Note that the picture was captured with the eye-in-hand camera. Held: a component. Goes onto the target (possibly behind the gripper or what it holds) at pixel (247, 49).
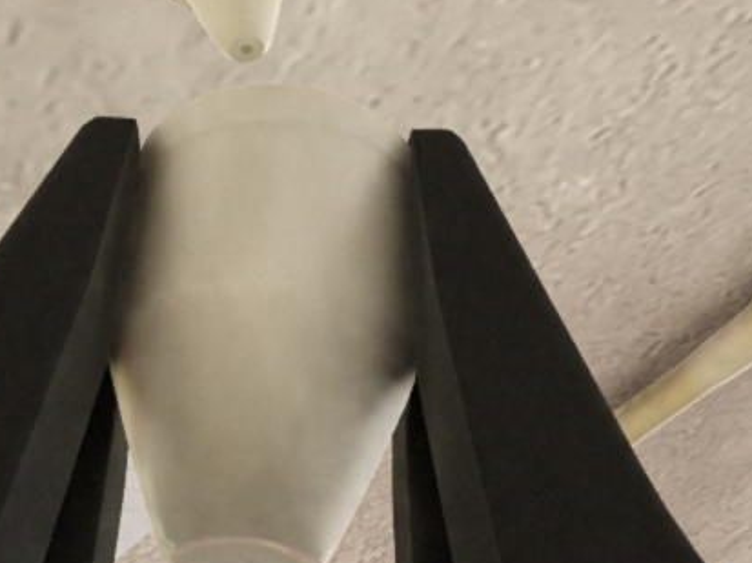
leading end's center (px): [280, 176]
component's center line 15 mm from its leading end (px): [261, 376]
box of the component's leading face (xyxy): [140, 80, 420, 258]
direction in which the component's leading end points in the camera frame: [0.03, -0.67, 0.74]
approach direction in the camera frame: [-0.22, -0.66, 0.72]
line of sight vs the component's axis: 52 deg
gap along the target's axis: 12 mm
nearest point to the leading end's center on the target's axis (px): [275, 175]
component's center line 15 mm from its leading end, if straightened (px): [325, 371]
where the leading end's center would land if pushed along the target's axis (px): [251, 50]
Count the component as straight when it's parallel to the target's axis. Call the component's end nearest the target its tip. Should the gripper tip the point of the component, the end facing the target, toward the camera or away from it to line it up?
Toward the camera
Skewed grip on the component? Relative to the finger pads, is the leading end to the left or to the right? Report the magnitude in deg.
2 deg right
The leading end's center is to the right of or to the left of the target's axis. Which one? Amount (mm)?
0 mm
